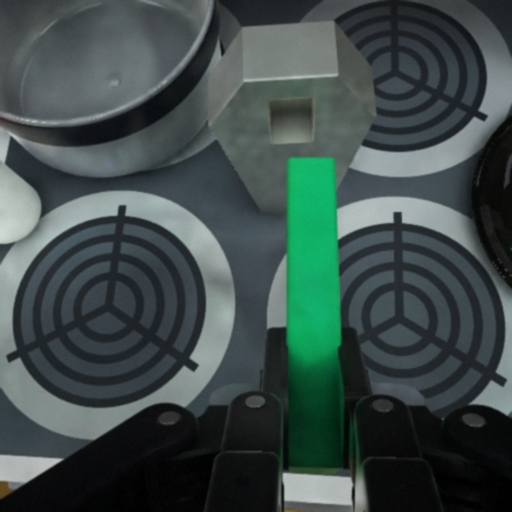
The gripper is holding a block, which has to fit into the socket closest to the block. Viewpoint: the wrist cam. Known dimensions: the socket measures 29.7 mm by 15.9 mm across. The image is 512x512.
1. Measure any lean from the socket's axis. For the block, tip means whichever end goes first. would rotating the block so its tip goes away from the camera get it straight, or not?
no
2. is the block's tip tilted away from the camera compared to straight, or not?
yes
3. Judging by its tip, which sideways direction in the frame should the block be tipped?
Left
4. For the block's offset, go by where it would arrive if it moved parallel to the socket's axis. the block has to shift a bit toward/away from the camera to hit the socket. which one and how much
away, 3.4 mm
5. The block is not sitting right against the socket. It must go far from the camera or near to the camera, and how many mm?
Far from the camera, by 3.4 mm.
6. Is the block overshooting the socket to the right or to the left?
right
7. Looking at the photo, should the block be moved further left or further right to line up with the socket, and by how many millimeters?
Further left, 4.9 mm
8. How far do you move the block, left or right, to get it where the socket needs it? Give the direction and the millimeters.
4.9 mm left
